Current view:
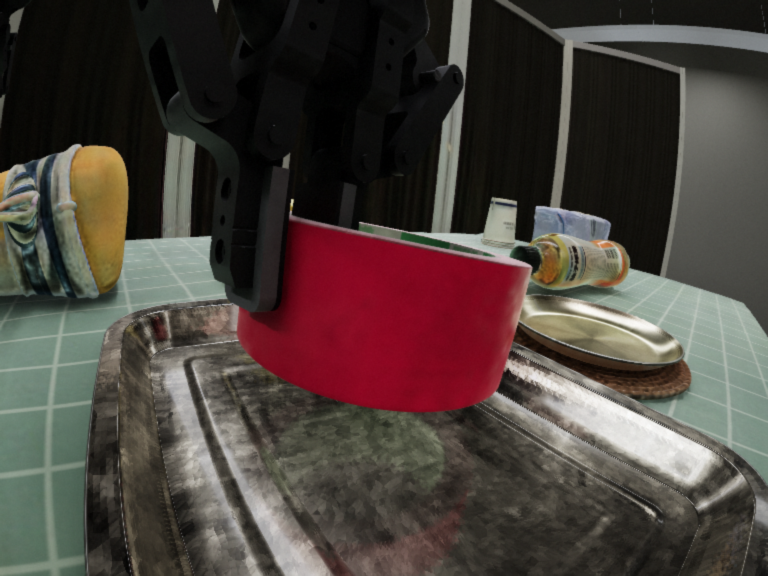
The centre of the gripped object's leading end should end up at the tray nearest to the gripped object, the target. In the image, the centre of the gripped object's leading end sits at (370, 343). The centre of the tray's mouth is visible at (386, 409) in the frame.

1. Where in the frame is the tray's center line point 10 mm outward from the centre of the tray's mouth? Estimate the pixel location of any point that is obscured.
(389, 383)
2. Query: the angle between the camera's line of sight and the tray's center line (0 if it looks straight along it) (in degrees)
57°
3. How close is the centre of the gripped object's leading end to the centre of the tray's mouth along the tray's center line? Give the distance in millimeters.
10.9 mm
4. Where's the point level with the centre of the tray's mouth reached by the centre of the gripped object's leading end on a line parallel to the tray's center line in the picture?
(367, 368)
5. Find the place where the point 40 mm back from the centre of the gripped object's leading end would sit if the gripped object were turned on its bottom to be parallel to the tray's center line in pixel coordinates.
(381, 240)
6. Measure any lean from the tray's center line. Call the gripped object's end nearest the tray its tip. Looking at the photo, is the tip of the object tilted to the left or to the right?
To the left.
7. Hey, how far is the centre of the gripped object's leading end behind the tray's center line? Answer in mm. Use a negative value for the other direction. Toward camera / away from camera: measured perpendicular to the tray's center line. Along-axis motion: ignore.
28.5
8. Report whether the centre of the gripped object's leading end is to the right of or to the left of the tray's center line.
Left
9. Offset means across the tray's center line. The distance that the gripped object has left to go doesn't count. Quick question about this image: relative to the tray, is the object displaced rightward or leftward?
It's displaced leftward.
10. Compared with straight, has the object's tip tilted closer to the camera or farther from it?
Closer to the camera.
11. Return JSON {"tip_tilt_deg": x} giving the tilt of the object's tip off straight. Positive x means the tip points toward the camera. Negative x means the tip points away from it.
{"tip_tilt_deg": 4}
